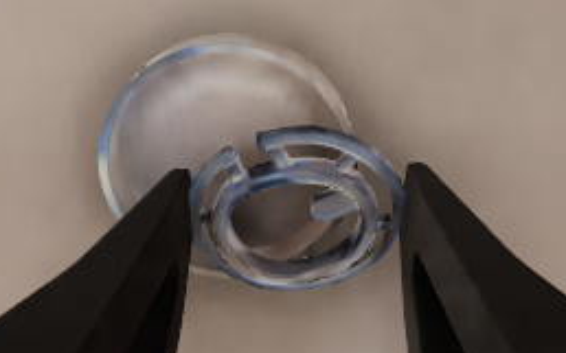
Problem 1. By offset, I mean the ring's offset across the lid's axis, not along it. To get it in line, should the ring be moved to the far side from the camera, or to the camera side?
To the camera side, 2.8 mm.

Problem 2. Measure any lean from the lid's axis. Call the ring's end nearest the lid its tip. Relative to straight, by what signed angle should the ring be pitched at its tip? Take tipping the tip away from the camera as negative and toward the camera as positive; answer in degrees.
-16°

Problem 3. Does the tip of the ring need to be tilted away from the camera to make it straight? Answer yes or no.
yes

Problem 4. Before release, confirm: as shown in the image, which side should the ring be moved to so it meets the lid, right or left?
Left

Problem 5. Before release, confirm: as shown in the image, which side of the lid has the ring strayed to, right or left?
Right
